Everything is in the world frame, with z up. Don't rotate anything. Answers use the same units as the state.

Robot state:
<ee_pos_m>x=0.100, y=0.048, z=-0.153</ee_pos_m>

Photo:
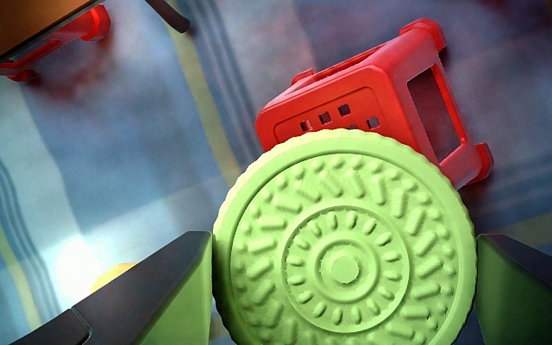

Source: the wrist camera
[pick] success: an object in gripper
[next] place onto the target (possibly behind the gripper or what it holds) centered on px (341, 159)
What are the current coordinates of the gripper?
x=0.100, y=0.048, z=-0.153
